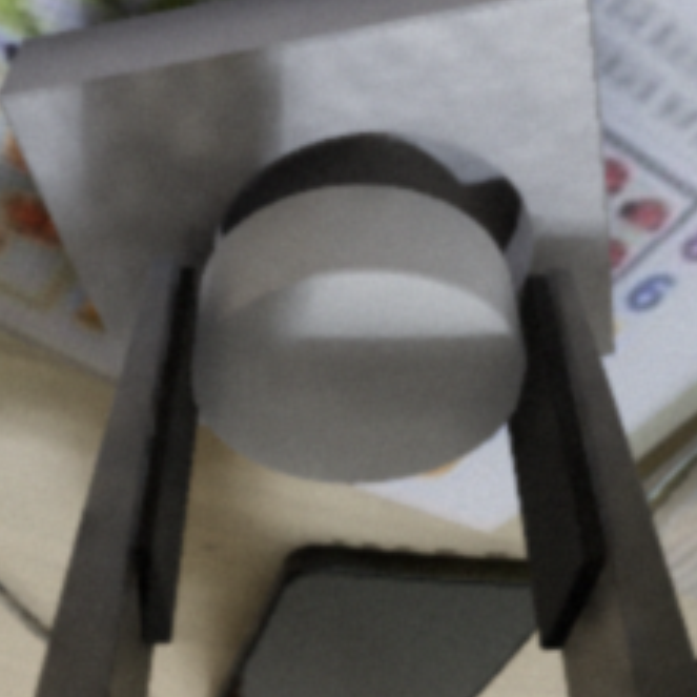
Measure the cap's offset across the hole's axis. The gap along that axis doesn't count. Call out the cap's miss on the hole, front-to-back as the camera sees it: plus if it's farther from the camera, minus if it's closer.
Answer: +4.9 mm

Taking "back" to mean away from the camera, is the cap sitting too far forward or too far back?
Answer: too far back

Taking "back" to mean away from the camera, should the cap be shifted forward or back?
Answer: forward

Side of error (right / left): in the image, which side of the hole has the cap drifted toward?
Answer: Left
